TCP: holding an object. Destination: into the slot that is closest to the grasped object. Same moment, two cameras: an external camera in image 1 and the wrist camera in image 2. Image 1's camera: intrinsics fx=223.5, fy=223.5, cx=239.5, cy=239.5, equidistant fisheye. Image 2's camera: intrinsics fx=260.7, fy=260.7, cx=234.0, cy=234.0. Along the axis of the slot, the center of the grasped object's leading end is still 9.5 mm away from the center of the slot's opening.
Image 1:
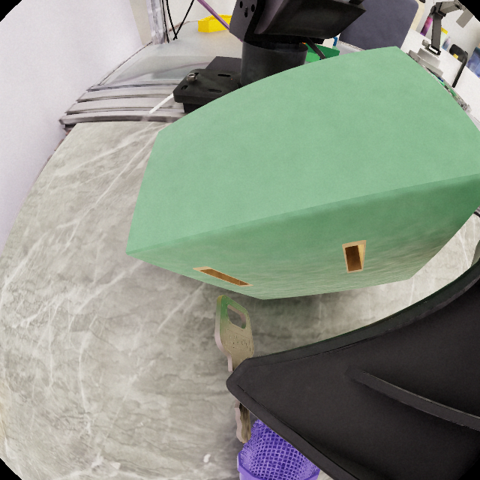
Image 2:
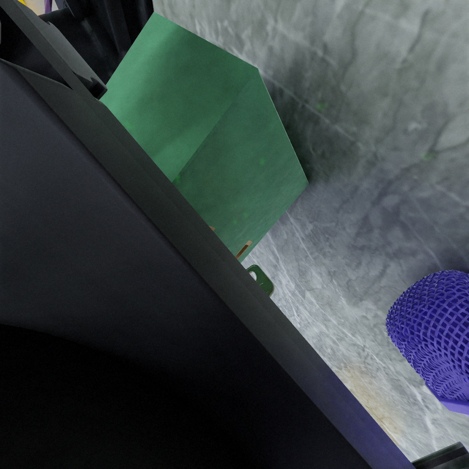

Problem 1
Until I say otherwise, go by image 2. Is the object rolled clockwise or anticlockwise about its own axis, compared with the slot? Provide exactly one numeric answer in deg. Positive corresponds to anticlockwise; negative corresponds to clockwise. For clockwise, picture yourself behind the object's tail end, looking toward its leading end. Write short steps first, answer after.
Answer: Across its leading end, its midline runs from (227, 283) to (255, 262)
Matched to the slot, that would run from (228, 283) to (255, 262)
So it's rolled about 2° clockwise
Final answer: -2
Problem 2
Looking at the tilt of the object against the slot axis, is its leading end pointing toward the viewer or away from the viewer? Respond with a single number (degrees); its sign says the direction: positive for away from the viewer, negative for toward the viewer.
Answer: 8
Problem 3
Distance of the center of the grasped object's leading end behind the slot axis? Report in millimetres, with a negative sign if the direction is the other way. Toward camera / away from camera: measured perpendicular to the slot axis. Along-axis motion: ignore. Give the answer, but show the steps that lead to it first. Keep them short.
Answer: Image 2: leading end at (241, 273), slot at (231, 263)
Image 1: leading end at (234, 302), slot at (227, 278)
Let g be the gap along the axis, d the offset away from image 2's camera, and s the offset to the right in image 2
s ≈ 0.1 mm
In image 2 it looks 8.1 mm out along the axis: 0.94 g + 0.33 d = 8.1
In image 1 it looks 2.7 mm across the axis (right is positive): -0.96 d + 0.29 s = 2.7
Solving: g = 9.6 mm, d = -2.8 mm
Final answer: -2.8
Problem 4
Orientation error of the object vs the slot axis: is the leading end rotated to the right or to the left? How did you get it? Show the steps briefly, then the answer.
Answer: Leading end at (241, 273)
10 mm back along its center line: (249, 287)
If it were straight, that would be at (253, 285)
The difference has a component of 4.6 px to the left
At about 1.8 px/mm, that's 4.6 / 1.8 = 2.6 mm
Its tail end leans asin(2.6 / 10) = 15° that way, so its leading end points to the right
Final answer: Right
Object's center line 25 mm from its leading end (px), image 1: (238, 368)
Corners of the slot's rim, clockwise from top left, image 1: (198, 270), (211, 268), (250, 284), (239, 285)
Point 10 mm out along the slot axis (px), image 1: (226, 303)
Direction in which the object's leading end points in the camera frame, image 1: [-0.07, -0.77, 0.63]
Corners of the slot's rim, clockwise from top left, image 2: (245, 244), (248, 245), (218, 281), (214, 281)
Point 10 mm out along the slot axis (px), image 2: (242, 274)
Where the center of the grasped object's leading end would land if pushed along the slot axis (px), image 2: (230, 262)
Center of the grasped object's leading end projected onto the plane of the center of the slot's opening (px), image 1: (234, 278)
